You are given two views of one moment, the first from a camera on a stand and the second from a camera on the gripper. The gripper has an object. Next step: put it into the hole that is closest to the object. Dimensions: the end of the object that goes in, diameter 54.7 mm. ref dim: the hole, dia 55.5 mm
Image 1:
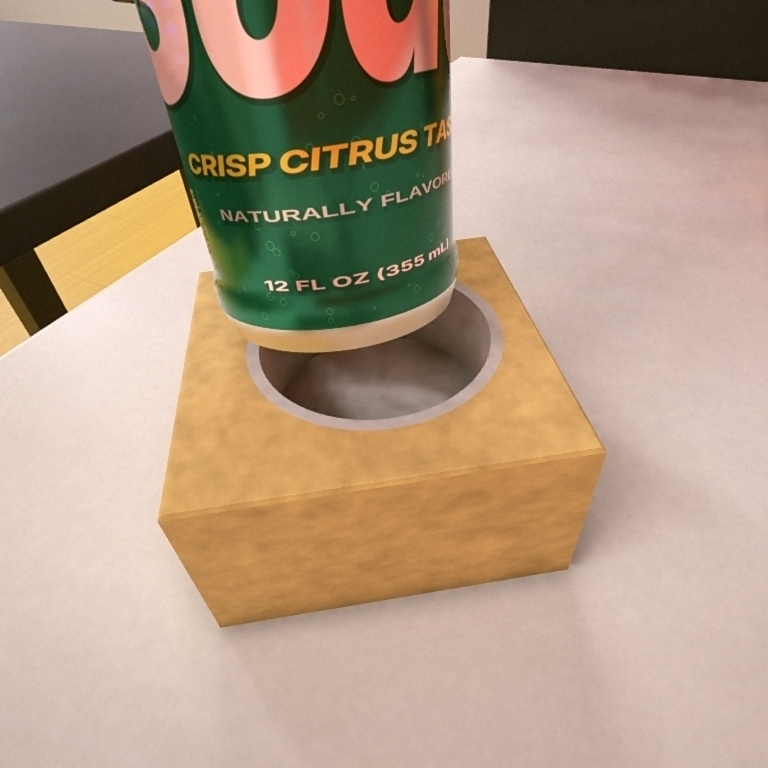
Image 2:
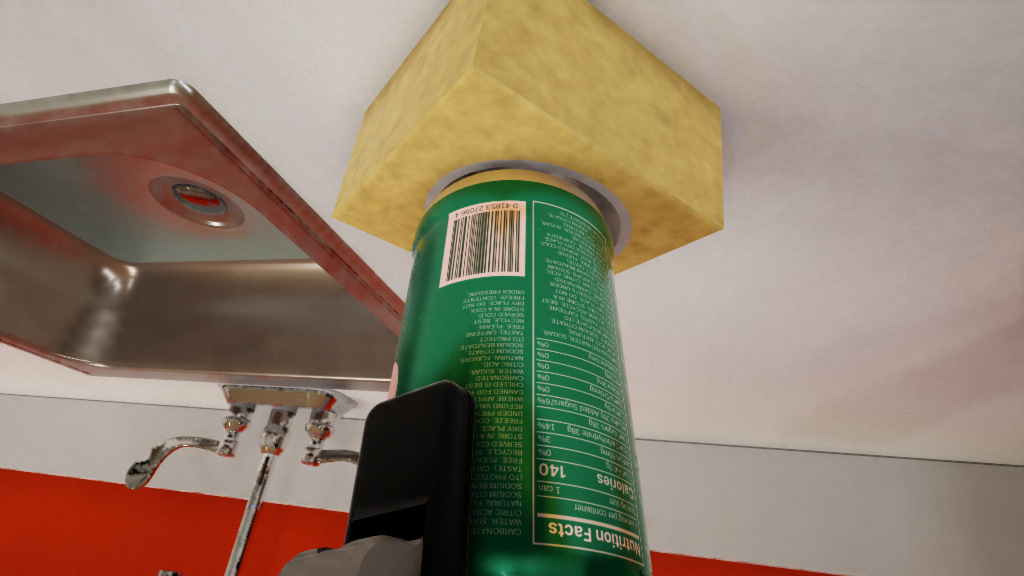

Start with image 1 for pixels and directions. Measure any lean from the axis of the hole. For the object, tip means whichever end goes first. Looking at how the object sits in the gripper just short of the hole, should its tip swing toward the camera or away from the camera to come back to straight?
Its tip should swing 12° away from the camera.

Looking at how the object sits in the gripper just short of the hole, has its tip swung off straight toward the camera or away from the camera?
Its tip has swung 12° toward the camera.

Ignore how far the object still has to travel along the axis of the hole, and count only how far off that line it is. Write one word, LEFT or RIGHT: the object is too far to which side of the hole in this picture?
LEFT

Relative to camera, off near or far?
Far

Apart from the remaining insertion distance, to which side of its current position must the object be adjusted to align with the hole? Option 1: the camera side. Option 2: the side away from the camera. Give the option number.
1

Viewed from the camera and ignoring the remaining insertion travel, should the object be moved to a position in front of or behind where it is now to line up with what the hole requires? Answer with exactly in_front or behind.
in_front

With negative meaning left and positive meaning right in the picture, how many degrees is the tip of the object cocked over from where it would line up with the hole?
2°

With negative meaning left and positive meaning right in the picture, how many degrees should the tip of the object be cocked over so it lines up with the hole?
-2°

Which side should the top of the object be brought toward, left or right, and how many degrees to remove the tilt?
Right, 2°
